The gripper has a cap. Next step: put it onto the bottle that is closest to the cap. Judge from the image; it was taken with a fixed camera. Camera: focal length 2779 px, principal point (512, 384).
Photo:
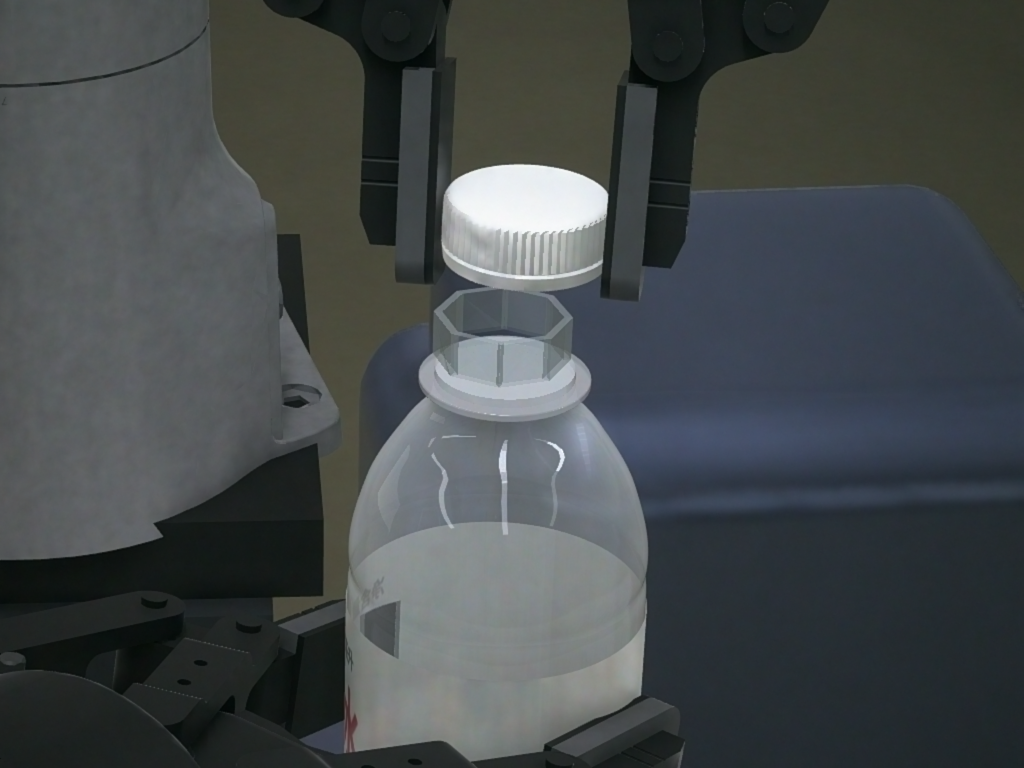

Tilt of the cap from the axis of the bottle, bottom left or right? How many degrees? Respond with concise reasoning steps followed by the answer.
Bottom at (525, 257)
10 mm back along its center line: (527, 205)
If it were straight, that would be at (527, 205)
The difference has a component of 0.6 px right
At about 5.75 px/mm, that's 0.6 / 5.75 = 0.1 mm
Its upper end leans asin(0.1 / 10) = 1° that way, so its bottom points left
Answer: 1 degree left
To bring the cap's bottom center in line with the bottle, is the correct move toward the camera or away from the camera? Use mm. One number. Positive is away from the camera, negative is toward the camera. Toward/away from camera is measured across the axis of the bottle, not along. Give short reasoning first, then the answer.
Bottom at (525, 257), bottle at (502, 314)
Gap along the axis ≈ 10.3 mm
Pushed straight on, it lands at (523, 310)
Its miss has a component of 4.8 px away from the camera
Scale that way ≈ 2.48 px/mm
Offset = 4.8 / 2.48 = 1.9 mm
Answer: -1.9
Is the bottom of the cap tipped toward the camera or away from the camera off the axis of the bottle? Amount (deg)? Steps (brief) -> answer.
If it were straight, the cap would be seen about 65° from end-on
It's seen about 66° from end-on
Its upper end leans 66 - 65 = 1° away from the camera, so its bottom points toward the camera
Answer: 1 degree toward
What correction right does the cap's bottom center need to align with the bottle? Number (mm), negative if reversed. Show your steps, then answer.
Bottom at (525, 257), bottle at (502, 314)
Gap along the axis ≈ 10.3 mm
Pushed straight on, it lands at (523, 310)
Its miss has a component of 20.1 px right
Scale that way ≈ 5.66 px/mm
Offset = 20.1 / 5.66 = 3.6 mm
Answer: -3.6
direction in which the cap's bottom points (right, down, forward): [-0.05, 0.89, 0.45]
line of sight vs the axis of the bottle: 64 degrees
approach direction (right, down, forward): [-0.04, 0.89, 0.46]
